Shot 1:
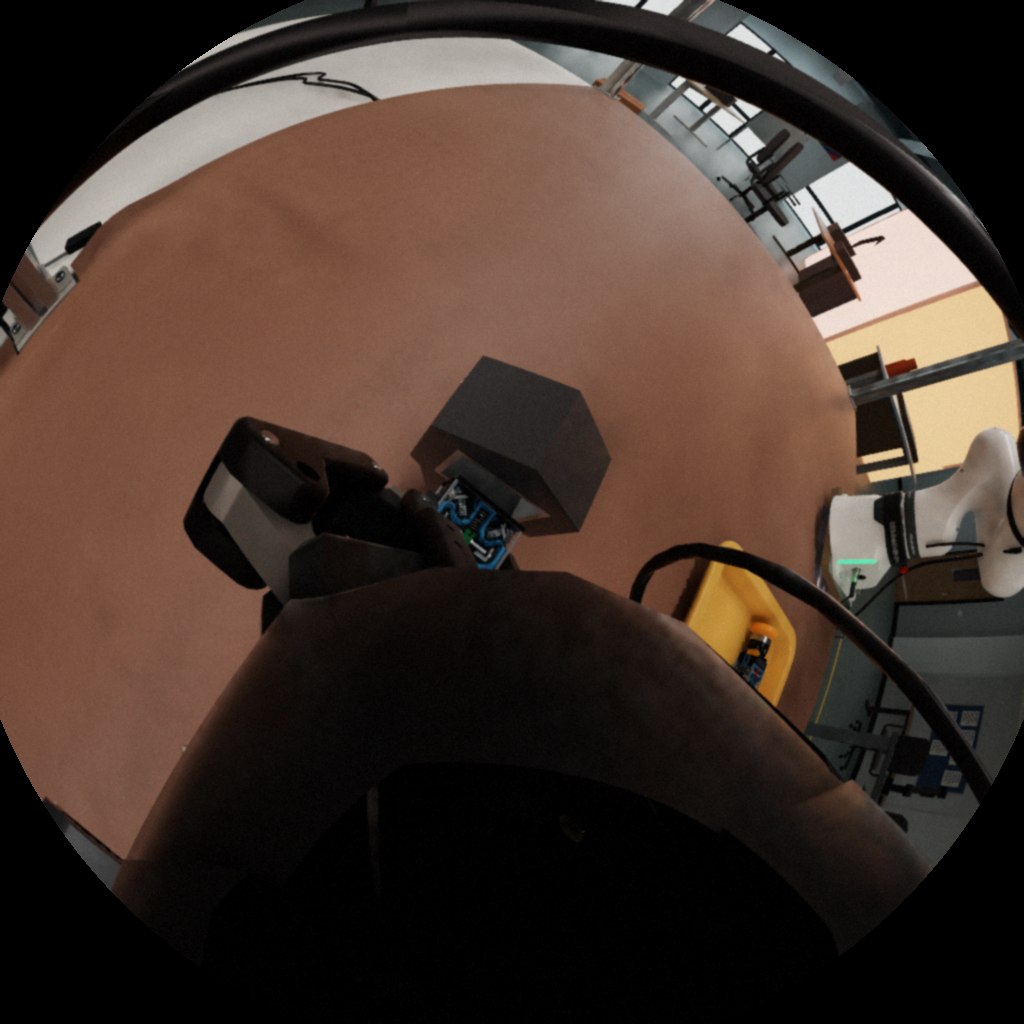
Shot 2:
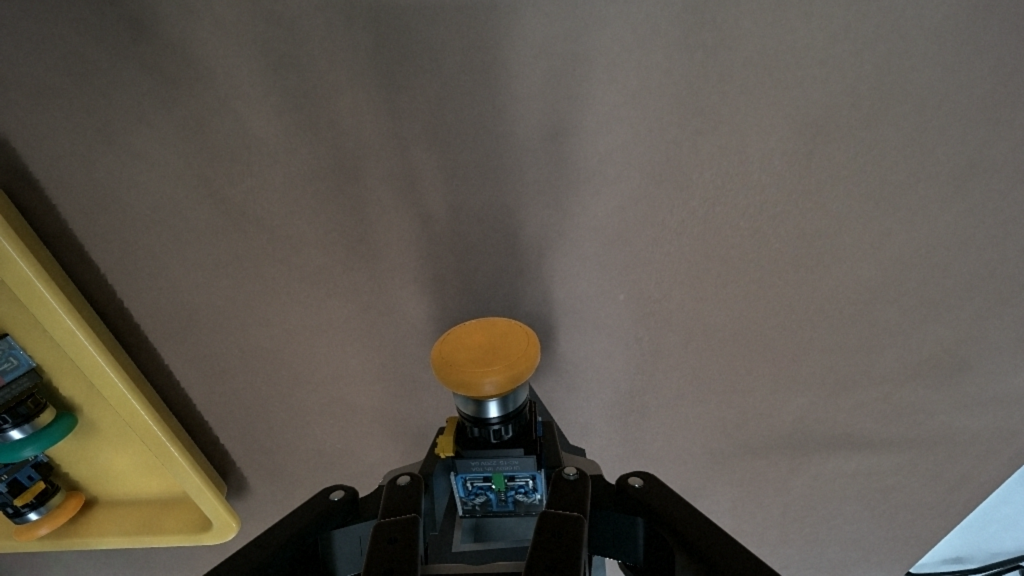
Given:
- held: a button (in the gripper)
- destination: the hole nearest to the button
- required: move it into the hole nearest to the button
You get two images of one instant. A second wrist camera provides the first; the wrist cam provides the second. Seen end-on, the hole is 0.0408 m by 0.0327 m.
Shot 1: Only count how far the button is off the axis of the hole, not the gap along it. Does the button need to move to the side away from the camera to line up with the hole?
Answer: No
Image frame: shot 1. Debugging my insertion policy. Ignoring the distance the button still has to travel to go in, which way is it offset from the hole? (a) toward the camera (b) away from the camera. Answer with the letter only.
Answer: b
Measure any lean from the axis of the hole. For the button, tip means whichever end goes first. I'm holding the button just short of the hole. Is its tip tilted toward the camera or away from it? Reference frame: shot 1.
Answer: Toward the camera.
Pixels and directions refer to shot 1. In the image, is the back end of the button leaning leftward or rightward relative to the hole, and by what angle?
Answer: Leftward, 5°
